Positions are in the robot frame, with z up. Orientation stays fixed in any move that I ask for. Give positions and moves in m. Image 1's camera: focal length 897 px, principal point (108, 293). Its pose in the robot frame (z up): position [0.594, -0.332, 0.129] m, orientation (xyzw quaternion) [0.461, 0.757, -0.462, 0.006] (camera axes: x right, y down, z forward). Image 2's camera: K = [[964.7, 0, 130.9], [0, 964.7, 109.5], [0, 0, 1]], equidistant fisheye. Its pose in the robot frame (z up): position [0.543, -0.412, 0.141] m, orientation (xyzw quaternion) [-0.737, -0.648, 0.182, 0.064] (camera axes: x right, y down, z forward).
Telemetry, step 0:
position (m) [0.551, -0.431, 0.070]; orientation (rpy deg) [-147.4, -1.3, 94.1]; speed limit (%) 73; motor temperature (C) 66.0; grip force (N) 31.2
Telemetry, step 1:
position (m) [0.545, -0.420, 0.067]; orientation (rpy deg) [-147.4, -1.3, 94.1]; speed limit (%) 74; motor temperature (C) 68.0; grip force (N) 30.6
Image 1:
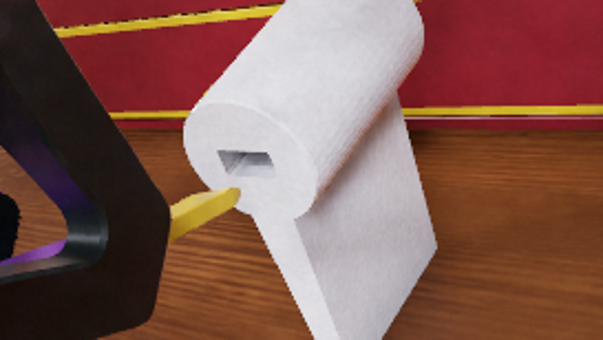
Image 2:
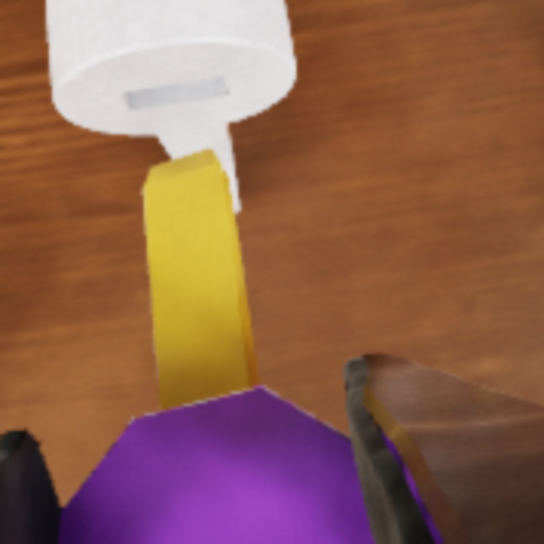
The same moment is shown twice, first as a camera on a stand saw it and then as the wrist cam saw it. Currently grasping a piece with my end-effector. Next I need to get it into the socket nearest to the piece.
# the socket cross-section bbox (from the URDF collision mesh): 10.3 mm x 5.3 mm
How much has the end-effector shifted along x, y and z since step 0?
[-0.006, 0.011, -0.003]

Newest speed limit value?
74%

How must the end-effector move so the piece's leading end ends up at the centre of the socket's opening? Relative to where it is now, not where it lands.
[-0.007, 0.000, 0.000]
